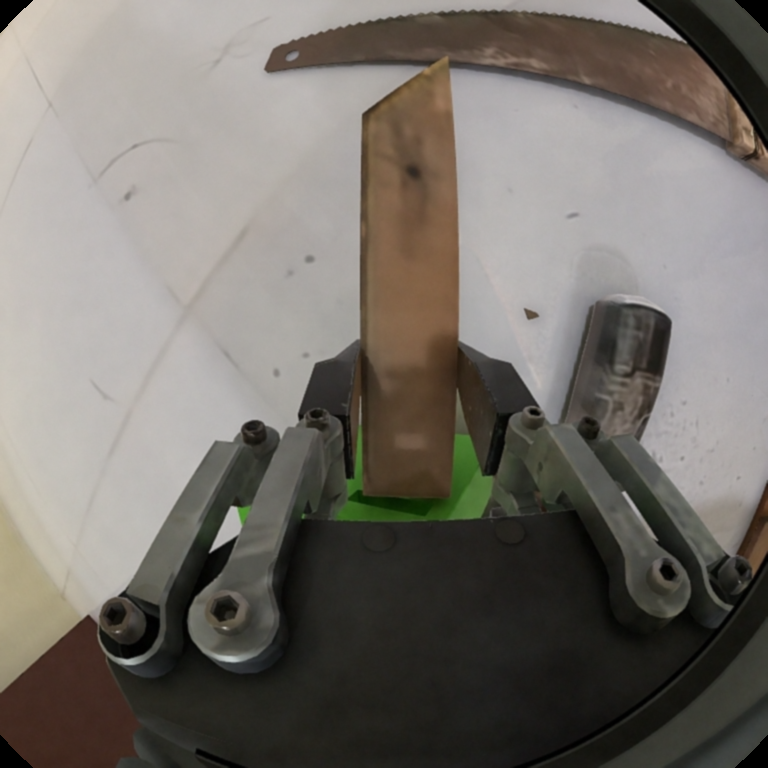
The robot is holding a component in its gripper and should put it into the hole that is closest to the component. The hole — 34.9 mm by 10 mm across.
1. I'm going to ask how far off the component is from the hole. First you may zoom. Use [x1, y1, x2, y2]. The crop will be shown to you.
[140, 230, 580, 670]
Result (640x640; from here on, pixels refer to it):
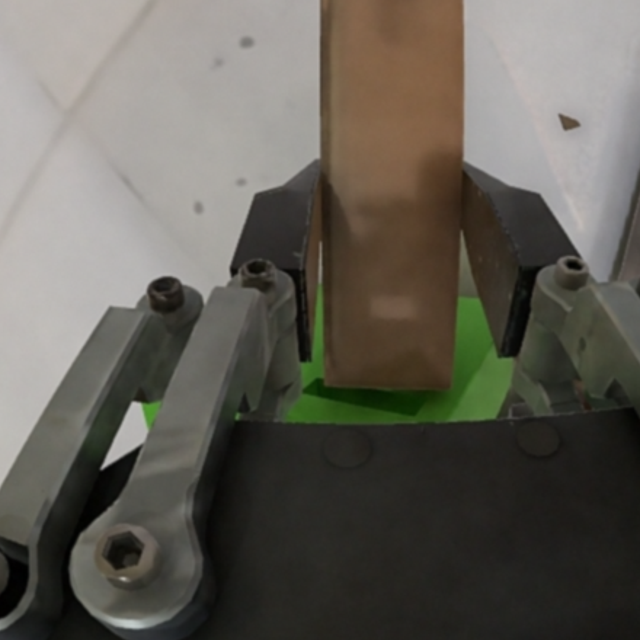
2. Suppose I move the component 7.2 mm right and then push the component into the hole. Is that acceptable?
No. That move goes the wrong way. Swing the component's tail end 4 degrees left, pivoting on its leading end. Twist it 26 degrees clockwise, as seen from its tail end. Move the component 7.2 mm left. Then push it straight in.
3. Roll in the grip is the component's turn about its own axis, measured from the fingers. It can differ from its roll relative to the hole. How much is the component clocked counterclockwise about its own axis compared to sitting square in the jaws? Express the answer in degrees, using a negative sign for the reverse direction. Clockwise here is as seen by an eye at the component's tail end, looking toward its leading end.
-2
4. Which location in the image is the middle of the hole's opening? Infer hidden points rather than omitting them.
[362, 396]
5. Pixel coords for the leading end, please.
[387, 383]
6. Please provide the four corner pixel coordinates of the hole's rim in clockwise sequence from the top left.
[299, 392], [317, 377], [428, 398], [414, 416]
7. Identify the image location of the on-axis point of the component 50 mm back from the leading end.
[391, 199]
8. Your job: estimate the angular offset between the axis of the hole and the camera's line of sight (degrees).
60 degrees
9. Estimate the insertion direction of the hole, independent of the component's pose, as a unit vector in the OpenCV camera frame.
[0.06, 0.98, 0.20]
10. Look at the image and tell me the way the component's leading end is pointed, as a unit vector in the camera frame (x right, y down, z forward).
[0.00, 0.98, 0.18]
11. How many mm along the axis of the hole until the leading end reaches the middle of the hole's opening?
3.7 mm
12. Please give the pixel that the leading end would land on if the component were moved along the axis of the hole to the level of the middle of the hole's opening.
[388, 395]
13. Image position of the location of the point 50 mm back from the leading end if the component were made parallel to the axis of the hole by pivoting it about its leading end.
[378, 200]
